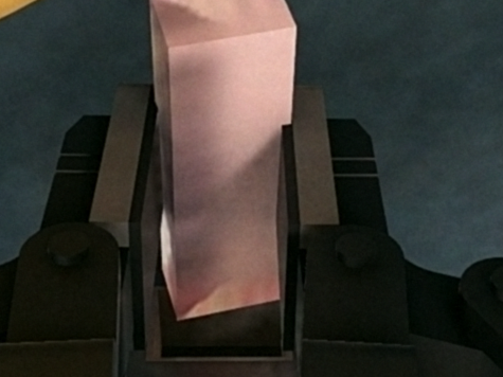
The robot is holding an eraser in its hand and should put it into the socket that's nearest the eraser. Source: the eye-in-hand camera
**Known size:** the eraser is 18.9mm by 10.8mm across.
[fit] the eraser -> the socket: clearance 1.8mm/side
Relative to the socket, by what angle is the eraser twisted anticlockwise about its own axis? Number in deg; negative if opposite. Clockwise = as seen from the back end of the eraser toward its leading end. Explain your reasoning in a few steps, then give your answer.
Across its leading end, its midline runs from (169, 298) to (273, 273)
Matched to the socket, that would run from (168, 285) to (276, 286)
So it's rolled about 16° anticlockwise
So: 16

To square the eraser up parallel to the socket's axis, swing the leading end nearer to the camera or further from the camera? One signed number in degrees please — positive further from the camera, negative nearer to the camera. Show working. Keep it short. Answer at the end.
If it were straight, the eraser would be seen about 39° from end-on
It's seen about 33° from end-on
Its back end leans 39 - 33 = 6° nearer to the camera, so its leading end points further from the camera
So: -6

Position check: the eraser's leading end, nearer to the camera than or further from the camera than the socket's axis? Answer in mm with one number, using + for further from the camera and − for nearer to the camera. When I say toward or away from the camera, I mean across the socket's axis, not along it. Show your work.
Leading end at (222, 285), socket at (220, 322)
Gap along the axis ≈ 2.7 mm
Pushed straight in, it lands at (222, 295)
Its miss has a component of 26.9 px further from the camera
Scale that way ≈ 4.59 px/mm
Offset = 26.9 / 4.59 = 5.9 mm
So: 5.9

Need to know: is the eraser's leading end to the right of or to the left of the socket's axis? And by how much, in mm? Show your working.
Leading end at (222, 285), socket at (220, 322)
Gap along the axis ≈ 2.7 mm
Pushed straight in, it lands at (222, 295)
Its miss has a component of 2.9 px to the right
Scale that way ≈ 5.74 px/mm
Offset = 2.9 / 5.74 = 0.5 mm
So: Right, 0.5 mm

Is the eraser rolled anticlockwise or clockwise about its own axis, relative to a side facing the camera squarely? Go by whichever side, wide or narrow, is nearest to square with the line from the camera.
Anticlockwise

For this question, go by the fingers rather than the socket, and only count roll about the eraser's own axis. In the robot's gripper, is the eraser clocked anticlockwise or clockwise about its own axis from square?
Anticlockwise

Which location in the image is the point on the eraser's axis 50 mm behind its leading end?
(225, 93)

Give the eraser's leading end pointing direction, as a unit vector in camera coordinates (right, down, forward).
[-0.05, 0.69, 0.72]

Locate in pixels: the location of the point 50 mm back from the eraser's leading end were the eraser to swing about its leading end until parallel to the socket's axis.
(218, 67)

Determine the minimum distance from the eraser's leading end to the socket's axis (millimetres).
5.9 mm

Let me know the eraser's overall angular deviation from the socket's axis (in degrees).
6°
